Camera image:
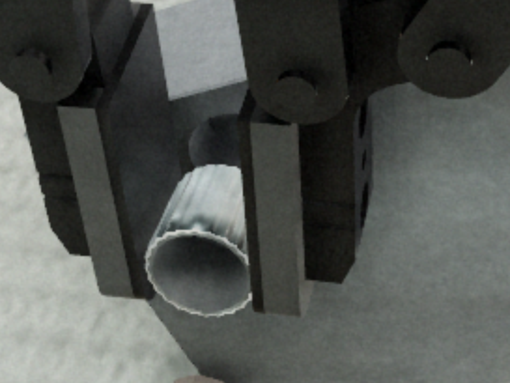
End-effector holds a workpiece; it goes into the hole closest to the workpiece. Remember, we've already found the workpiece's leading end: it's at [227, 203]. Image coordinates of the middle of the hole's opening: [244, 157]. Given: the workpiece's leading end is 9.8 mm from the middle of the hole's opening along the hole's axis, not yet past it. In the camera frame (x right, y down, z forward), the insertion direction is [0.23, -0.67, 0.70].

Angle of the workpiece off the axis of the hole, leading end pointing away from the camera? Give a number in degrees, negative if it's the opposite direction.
+6
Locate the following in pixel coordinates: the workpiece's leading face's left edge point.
[176, 184]
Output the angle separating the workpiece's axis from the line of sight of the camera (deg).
41
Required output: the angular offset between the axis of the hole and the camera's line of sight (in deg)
45
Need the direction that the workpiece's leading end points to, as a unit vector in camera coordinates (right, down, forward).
[0.22, -0.60, 0.77]
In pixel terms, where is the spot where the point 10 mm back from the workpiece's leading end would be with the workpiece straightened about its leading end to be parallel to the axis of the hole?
[209, 252]
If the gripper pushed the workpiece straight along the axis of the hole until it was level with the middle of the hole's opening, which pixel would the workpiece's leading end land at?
[243, 158]
